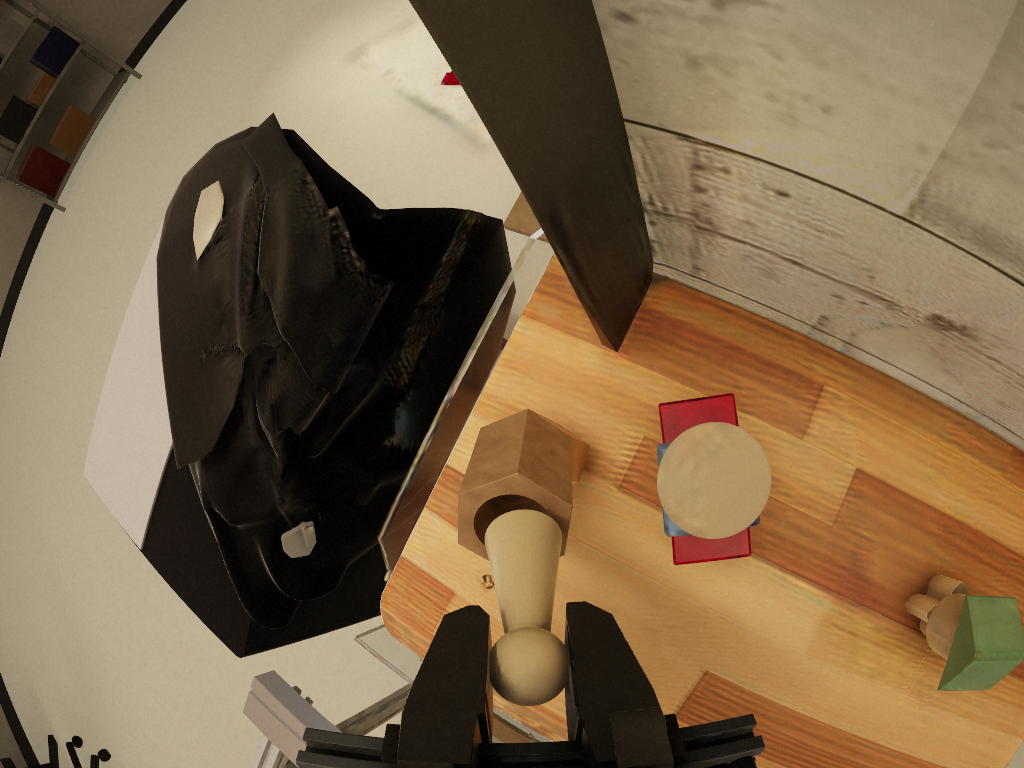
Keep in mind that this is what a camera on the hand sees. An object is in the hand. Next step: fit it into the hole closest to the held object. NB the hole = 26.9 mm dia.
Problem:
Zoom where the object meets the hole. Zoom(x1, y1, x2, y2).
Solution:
zoom(330, 398, 700, 768)
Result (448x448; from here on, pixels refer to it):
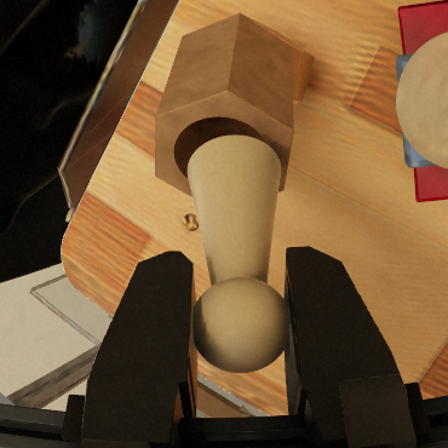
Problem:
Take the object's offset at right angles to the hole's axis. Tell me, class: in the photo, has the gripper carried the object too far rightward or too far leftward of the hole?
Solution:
It has carried it too far rightward.
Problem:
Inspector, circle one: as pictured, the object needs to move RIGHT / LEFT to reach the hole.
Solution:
Left
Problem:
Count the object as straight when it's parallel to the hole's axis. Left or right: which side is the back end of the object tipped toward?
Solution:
Right
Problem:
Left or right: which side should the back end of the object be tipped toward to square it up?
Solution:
Left
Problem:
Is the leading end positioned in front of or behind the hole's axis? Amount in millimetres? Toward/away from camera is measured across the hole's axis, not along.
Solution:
In front, 4.0 mm
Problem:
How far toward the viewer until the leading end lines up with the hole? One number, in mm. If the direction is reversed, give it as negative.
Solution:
-4.0
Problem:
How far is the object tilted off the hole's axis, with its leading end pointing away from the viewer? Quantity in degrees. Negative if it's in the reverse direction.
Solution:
-1
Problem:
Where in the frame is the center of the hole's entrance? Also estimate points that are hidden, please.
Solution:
[221, 156]
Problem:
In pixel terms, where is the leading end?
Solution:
[234, 170]
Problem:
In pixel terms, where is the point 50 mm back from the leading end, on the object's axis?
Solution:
[241, 328]
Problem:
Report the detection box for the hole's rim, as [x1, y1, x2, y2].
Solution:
[173, 117, 269, 191]
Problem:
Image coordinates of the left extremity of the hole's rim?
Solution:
[173, 149]
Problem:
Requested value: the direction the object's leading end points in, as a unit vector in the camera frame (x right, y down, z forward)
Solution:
[-0.01, -0.39, 0.92]
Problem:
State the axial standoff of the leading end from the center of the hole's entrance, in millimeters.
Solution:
10.3 mm
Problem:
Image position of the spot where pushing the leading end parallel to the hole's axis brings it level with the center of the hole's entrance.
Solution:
[237, 146]
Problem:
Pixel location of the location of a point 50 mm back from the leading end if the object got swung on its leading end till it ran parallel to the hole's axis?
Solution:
[214, 324]
